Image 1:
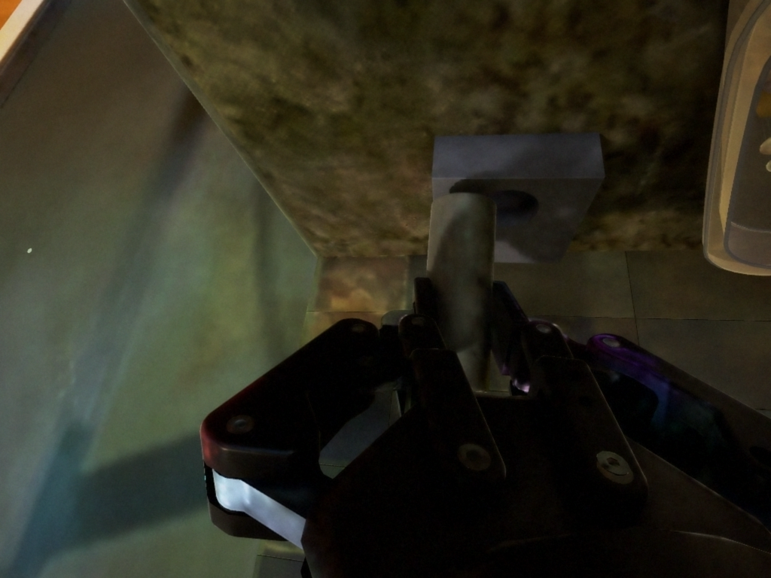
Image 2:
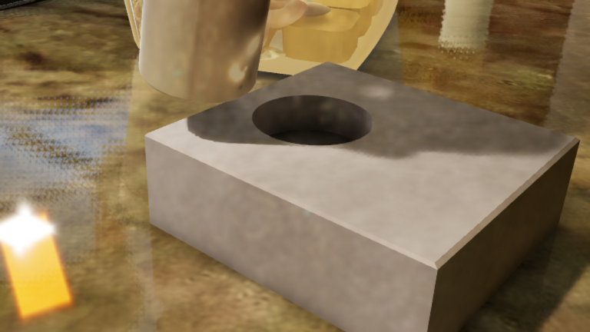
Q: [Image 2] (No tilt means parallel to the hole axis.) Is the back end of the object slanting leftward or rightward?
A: It slants rightward.

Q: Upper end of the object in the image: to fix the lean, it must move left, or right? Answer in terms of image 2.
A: left

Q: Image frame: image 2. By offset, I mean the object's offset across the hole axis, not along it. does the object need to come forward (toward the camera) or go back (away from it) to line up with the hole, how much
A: back, 2.1 mm

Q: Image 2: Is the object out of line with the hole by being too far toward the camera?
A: Yes

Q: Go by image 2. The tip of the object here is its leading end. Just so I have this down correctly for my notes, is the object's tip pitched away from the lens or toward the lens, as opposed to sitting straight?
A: Away

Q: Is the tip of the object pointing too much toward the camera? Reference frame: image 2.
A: No

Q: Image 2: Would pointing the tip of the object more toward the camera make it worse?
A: No

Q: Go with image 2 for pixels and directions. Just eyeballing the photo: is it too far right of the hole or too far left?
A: It's too far left.
